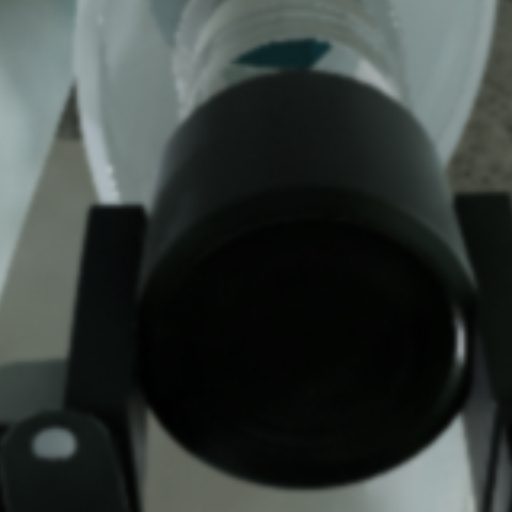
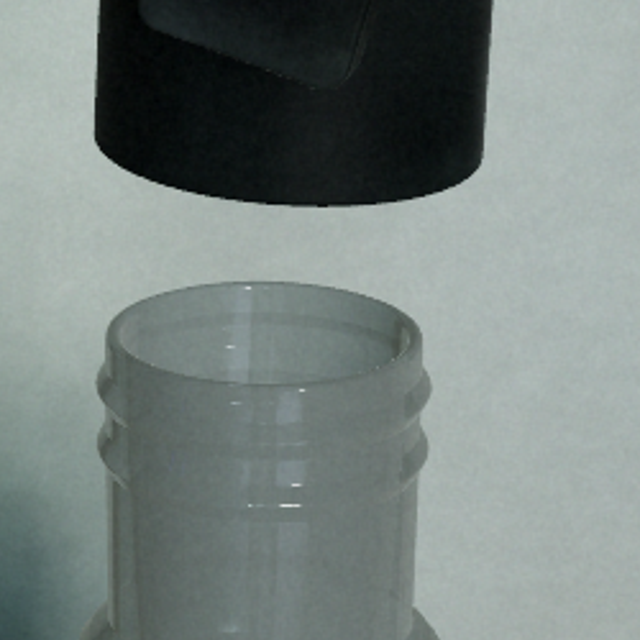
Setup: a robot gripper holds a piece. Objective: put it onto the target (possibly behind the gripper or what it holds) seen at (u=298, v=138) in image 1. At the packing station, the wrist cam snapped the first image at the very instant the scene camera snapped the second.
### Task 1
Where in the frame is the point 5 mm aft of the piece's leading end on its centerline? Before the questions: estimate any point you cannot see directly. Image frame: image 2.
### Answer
(289, 101)
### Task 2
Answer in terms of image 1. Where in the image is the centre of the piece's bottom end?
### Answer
(299, 206)
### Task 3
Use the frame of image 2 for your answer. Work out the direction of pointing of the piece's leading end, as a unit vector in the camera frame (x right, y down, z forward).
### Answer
[-0.03, 0.94, 0.33]
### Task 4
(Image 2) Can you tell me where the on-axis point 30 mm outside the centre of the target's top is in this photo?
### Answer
(266, 62)
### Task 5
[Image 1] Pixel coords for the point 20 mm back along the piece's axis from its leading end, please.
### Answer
(303, 272)
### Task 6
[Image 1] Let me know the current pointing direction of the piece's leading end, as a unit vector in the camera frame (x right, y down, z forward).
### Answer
[-0.05, -0.28, 0.96]
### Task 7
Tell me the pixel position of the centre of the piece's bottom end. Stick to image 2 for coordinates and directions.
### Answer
(287, 147)
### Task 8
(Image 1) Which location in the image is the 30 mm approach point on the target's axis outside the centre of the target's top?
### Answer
(305, 215)
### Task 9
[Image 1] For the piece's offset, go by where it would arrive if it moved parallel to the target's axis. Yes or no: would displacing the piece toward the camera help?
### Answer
Yes
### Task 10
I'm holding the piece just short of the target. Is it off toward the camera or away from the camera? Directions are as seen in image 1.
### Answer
It's off away from the camera.
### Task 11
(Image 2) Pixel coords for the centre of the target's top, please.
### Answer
(263, 330)
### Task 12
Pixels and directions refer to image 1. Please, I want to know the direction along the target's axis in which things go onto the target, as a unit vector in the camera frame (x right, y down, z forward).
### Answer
[-0.05, -0.24, 0.97]
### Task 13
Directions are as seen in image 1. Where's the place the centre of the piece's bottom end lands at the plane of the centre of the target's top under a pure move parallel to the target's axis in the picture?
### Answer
(294, 153)
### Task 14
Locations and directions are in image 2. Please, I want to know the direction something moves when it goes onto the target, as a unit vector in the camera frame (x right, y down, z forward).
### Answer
[0.01, 0.95, 0.31]
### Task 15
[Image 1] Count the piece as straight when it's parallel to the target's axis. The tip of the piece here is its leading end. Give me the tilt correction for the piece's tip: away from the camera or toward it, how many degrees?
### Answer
Away from the camera, 3°
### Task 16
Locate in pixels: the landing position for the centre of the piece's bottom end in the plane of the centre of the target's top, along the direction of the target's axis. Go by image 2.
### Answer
(284, 334)
